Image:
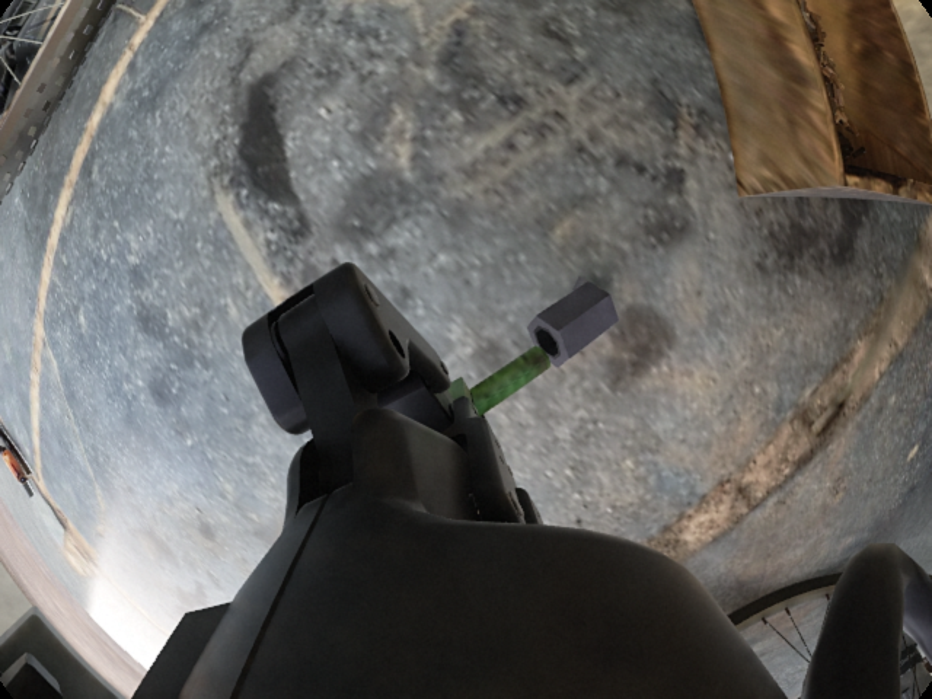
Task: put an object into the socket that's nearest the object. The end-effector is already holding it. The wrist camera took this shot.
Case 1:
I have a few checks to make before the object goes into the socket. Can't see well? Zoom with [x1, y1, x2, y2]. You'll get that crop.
[440, 290, 590, 440]
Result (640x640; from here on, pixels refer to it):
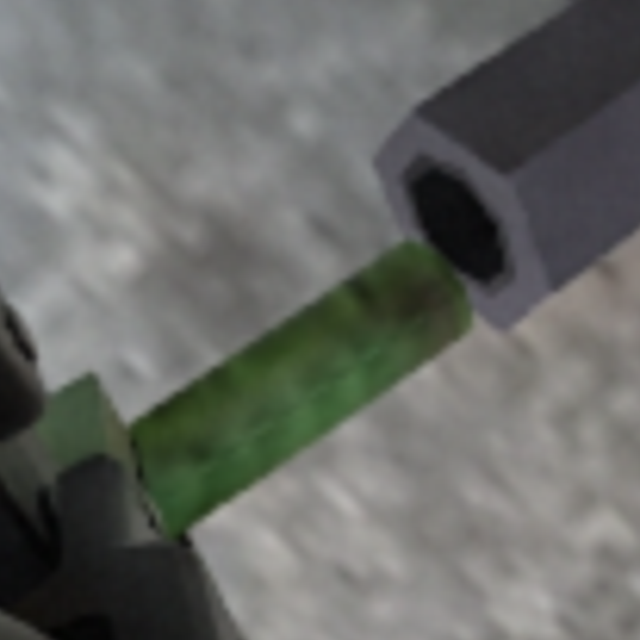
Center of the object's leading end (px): (442, 283)
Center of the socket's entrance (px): (457, 225)
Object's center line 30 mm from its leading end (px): (217, 436)
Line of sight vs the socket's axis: 61 deg
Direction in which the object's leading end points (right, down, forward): [0.82, -0.52, 0.24]
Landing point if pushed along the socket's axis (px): (479, 256)
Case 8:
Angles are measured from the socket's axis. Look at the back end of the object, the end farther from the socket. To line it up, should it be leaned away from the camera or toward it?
Toward it
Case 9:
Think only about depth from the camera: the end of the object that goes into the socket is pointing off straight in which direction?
Toward the camera
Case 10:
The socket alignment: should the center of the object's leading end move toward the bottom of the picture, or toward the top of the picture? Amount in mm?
Up, 4.1 mm
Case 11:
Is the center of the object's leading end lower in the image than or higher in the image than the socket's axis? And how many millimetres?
Lower, 4.1 mm
